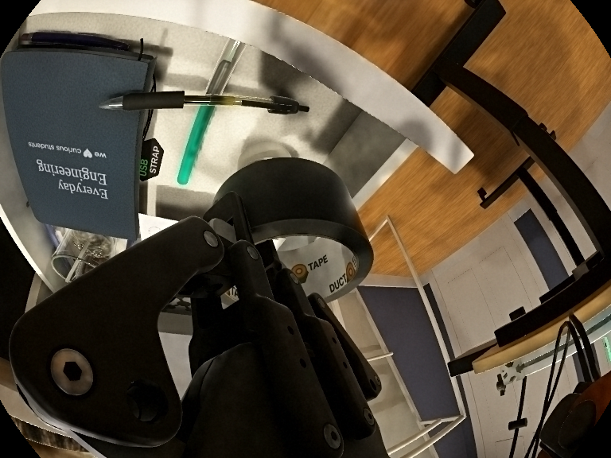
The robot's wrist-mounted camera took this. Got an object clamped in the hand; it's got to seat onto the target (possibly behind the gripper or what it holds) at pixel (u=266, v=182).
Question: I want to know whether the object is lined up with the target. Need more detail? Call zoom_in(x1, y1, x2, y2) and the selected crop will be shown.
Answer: zoom_in(180, 130, 380, 330)
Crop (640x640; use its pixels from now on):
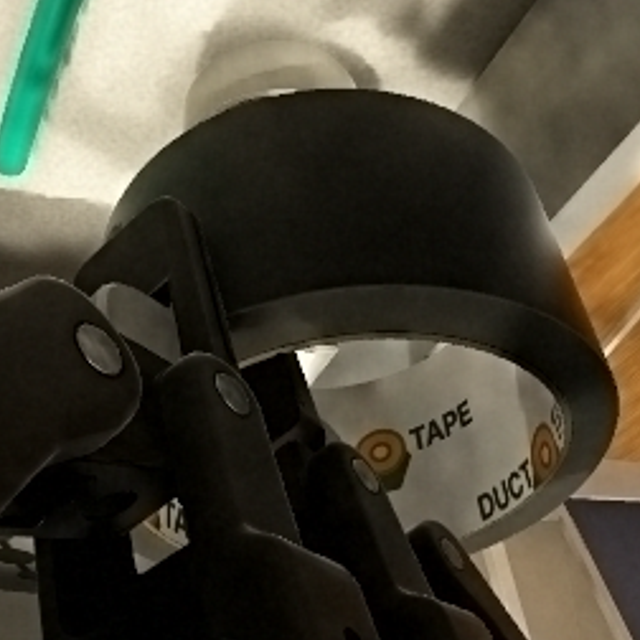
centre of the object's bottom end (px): (326, 280)
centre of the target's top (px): (275, 167)
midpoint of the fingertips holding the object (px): (172, 271)
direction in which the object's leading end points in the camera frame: [-0.15, -0.75, 0.64]
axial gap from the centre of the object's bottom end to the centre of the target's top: 40.7 mm
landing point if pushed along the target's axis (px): (309, 155)
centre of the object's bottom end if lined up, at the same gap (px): (287, 292)

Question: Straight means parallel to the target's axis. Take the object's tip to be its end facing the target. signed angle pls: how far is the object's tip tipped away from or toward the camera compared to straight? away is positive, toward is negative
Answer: +4°

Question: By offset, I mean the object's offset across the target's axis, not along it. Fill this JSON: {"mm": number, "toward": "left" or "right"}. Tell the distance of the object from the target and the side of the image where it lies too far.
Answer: {"mm": 8.8, "toward": "right"}

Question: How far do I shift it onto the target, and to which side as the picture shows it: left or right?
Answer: 8.8 mm to the left

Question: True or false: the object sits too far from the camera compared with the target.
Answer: False

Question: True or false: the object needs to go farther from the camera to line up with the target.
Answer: True
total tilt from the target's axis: 4 degrees
